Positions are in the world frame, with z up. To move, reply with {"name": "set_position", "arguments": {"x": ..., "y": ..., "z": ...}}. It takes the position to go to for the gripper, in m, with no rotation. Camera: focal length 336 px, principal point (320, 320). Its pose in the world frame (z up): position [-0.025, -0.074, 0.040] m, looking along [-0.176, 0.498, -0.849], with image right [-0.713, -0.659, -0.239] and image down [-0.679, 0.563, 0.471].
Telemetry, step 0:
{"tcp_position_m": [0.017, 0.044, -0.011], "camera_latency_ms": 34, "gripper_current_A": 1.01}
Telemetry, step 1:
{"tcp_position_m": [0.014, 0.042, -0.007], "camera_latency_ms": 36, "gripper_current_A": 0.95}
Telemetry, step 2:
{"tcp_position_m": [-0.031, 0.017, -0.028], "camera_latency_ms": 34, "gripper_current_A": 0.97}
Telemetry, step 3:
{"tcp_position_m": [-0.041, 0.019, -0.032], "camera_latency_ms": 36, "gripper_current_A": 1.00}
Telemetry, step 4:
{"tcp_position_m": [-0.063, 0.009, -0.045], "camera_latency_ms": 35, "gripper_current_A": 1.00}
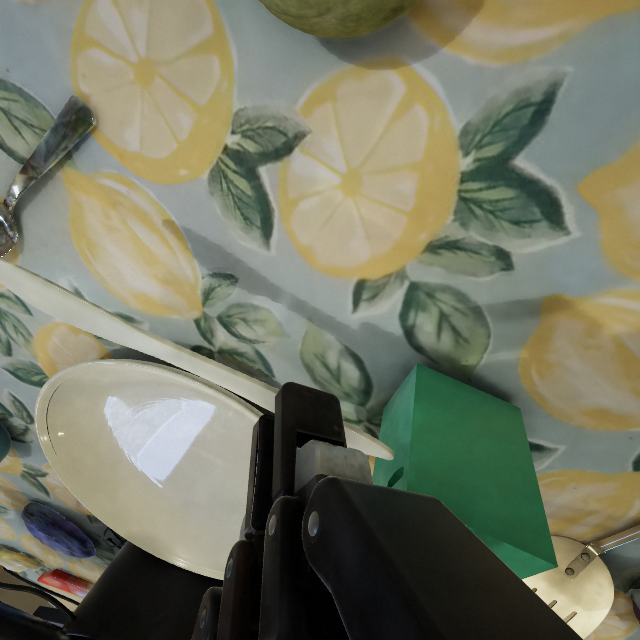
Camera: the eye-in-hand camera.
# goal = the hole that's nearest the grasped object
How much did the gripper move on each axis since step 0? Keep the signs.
[-0.080, -0.035, -0.034]

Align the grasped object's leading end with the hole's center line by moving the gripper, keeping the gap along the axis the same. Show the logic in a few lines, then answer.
Now at [-0.063, 0.009, -0.045]
Move by [-0.003, 0.008, 0.001]
x: -0.063 - 0.003 = -0.066
y: 0.009 + 0.008 = 0.017
z: -0.045 + 0.001 = -0.044
Answer: {"name": "set_position", "arguments": {"x": -0.066, "y": 0.017, "z": -0.044}}
